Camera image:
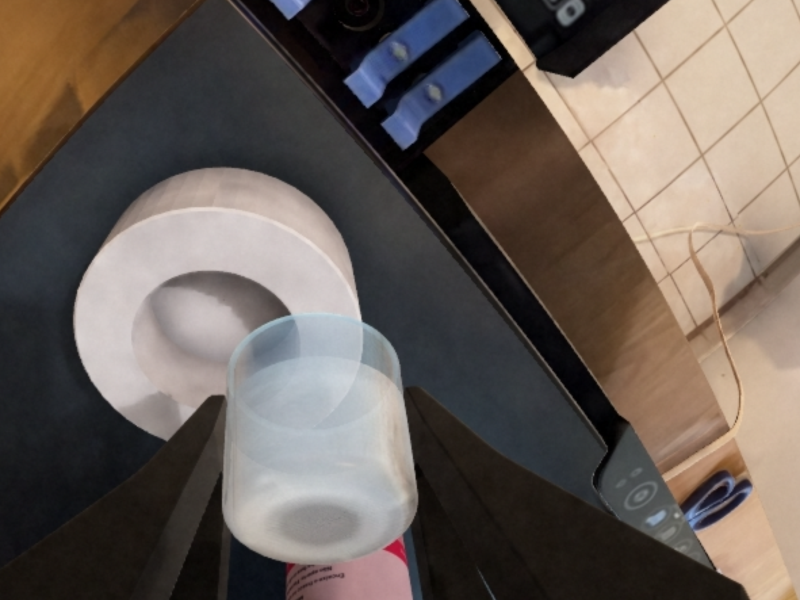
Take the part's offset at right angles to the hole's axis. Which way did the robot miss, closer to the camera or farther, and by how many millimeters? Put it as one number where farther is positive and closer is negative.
-3.7 mm
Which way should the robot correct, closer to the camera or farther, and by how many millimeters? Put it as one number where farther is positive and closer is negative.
+3.7 mm
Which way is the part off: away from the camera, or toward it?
toward
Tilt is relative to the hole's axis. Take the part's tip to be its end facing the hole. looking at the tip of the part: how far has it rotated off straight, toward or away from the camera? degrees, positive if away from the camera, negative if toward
-7.5°
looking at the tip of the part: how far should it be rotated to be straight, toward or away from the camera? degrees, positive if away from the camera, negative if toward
+7.5°
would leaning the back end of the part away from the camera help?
no
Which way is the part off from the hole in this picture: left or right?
right
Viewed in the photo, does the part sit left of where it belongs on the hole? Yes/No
No
